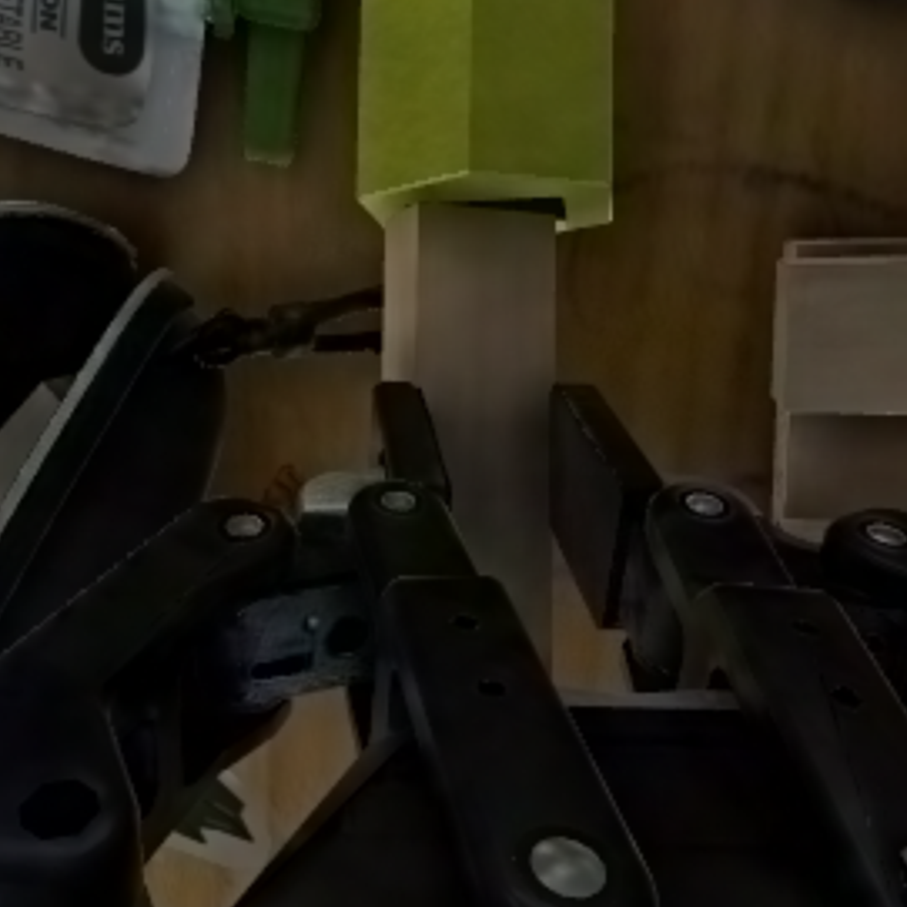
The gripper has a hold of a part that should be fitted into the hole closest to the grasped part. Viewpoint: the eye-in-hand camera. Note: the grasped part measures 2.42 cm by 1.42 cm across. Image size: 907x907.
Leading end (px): [468, 216]
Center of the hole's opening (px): [487, 212]
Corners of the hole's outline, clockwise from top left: [404, 204], [562, 196], [567, 219], [421, 226]
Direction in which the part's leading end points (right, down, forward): [0.02, -1.00, 0.06]
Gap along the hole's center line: 0.14 cm
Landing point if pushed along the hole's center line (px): [468, 208]
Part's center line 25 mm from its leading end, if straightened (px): [466, 367]
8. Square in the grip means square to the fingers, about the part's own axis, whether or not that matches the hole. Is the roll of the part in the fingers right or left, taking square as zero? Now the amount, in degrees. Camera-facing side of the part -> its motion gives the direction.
15.5 degrees right
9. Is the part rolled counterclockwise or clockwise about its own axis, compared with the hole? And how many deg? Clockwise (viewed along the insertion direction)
33.8 degrees clockwise
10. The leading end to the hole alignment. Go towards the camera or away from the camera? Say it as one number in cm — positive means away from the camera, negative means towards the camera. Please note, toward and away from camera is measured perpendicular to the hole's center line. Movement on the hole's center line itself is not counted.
0.24
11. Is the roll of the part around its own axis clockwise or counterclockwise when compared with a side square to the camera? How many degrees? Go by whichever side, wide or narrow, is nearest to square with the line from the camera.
25.9 degrees clockwise
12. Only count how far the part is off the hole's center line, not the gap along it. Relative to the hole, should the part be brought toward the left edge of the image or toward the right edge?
It should be brought toward the right edge.
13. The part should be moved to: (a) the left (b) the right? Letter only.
b
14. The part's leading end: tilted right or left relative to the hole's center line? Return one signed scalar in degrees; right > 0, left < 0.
-0.1
